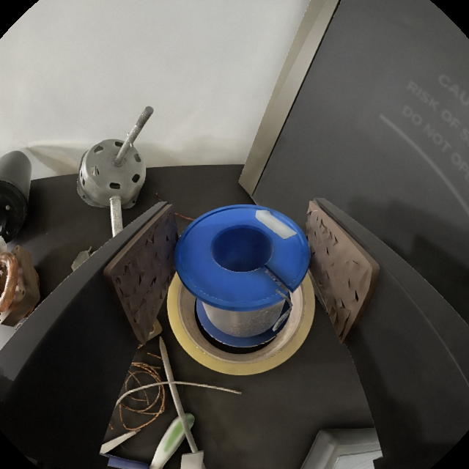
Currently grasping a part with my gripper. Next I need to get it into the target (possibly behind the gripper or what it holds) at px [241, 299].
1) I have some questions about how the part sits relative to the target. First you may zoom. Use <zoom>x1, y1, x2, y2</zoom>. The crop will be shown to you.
<zoom>90, 150, 320, 380</zoom>
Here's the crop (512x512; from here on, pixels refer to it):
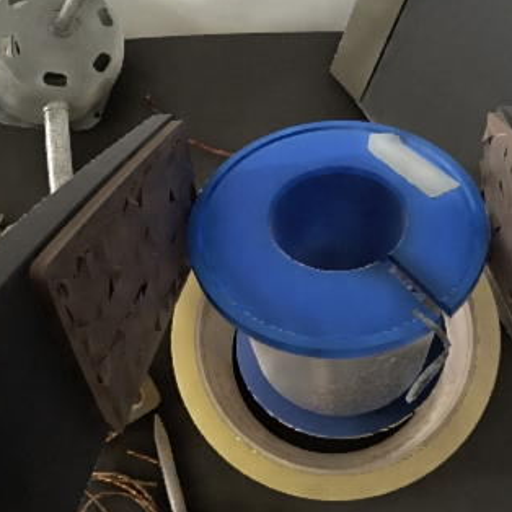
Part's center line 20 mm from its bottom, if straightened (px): (344, 323)
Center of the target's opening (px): (336, 332)
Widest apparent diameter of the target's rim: 272 px
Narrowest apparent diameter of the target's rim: 264 px
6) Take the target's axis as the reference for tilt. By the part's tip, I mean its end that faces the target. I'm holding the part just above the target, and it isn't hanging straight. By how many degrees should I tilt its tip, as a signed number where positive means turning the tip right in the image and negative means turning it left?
-2°
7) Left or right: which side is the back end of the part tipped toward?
Left
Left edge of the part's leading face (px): (238, 338)
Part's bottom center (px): (341, 338)
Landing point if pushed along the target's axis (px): (339, 349)
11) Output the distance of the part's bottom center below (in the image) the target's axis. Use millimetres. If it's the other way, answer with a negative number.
5
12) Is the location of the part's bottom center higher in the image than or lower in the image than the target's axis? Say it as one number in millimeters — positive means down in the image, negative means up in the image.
5
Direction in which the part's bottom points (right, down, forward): [0.05, 0.71, 0.70]
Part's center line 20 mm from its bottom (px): (340, 293)
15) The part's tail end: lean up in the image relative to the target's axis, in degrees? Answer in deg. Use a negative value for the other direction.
19
